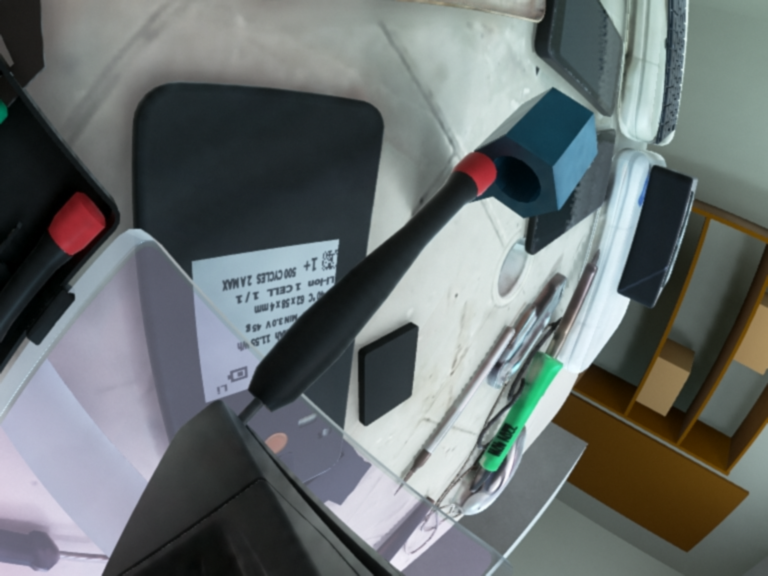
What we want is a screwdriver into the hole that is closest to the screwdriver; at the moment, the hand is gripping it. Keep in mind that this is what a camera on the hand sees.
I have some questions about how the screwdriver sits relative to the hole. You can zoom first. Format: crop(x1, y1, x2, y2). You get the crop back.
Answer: crop(360, 90, 590, 320)
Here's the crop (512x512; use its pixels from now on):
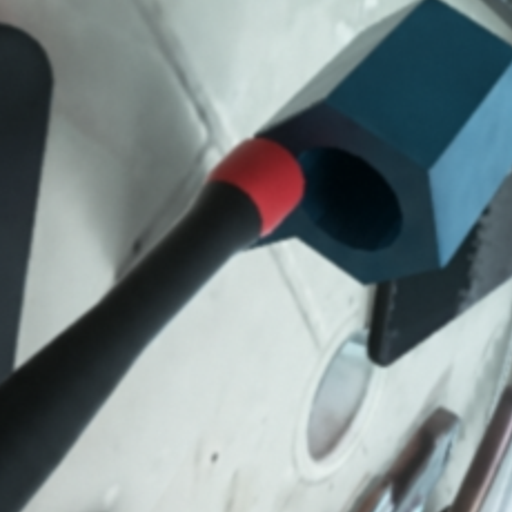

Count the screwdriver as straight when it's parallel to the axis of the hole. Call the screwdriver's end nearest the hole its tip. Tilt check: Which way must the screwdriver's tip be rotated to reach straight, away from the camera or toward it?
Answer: The tip must be rotated 12° toward the camera.

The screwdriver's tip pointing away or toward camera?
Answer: away

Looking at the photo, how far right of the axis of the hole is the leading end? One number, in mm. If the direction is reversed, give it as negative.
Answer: -9.4

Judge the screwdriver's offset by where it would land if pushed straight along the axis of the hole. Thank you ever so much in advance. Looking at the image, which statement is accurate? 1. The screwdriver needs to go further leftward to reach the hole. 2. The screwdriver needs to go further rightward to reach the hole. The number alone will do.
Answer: 2

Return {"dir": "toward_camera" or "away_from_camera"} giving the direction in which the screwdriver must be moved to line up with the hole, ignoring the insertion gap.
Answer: {"dir": "toward_camera"}

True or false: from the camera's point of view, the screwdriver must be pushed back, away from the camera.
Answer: False

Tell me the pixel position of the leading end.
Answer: [269, 171]

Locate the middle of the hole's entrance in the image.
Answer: [346, 200]

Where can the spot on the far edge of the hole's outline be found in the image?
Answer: [318, 227]

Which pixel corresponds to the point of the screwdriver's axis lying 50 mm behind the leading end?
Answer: [22, 430]

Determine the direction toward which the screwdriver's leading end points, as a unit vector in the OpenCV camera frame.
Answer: [0.59, -0.65, 0.47]

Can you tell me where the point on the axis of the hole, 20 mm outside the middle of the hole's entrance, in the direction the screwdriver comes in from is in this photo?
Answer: [258, 302]

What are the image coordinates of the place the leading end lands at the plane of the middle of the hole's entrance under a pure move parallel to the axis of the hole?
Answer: [277, 162]
